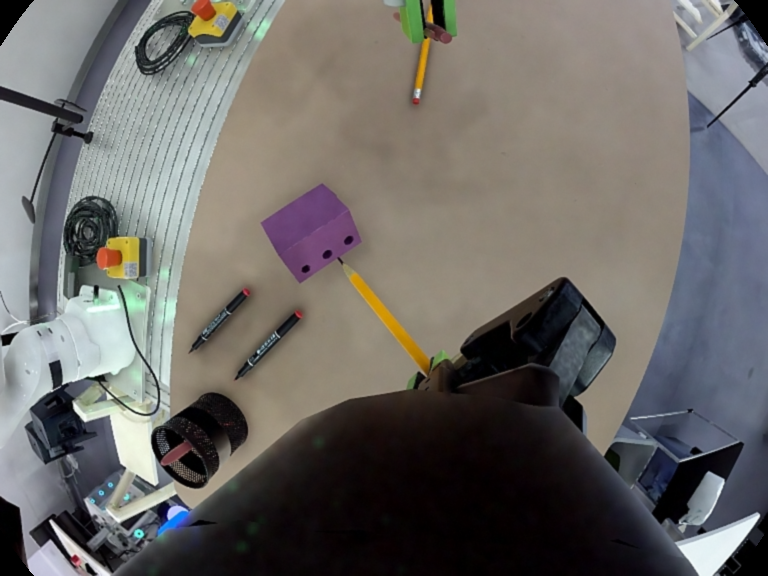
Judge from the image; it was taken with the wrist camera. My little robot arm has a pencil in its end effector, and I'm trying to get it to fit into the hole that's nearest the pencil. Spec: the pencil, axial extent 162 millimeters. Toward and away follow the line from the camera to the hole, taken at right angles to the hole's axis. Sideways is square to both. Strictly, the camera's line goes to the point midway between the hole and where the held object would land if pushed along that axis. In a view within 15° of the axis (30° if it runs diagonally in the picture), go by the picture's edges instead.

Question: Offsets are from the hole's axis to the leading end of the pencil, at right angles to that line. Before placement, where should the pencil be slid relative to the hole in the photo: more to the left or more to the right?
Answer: It should be slid more to the left.
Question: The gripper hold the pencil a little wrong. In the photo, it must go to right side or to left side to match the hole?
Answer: Left side
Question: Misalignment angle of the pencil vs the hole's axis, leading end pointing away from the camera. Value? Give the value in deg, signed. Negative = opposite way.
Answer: 1
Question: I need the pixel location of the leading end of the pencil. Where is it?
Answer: [337, 257]
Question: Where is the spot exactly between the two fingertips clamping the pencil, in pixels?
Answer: [437, 379]
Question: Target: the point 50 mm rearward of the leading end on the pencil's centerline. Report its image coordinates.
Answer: [371, 298]
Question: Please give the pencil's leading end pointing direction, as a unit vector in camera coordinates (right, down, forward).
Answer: [-0.55, -0.62, 0.56]
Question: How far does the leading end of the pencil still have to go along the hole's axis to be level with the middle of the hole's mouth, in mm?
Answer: 8.1 mm
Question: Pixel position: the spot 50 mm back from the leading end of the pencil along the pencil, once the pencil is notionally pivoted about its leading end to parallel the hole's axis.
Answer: [371, 299]
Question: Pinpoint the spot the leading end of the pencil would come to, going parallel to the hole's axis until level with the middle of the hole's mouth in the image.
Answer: [333, 251]
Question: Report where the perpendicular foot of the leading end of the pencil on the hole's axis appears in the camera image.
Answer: [332, 260]
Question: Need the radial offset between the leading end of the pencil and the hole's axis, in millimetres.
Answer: 5.2 mm
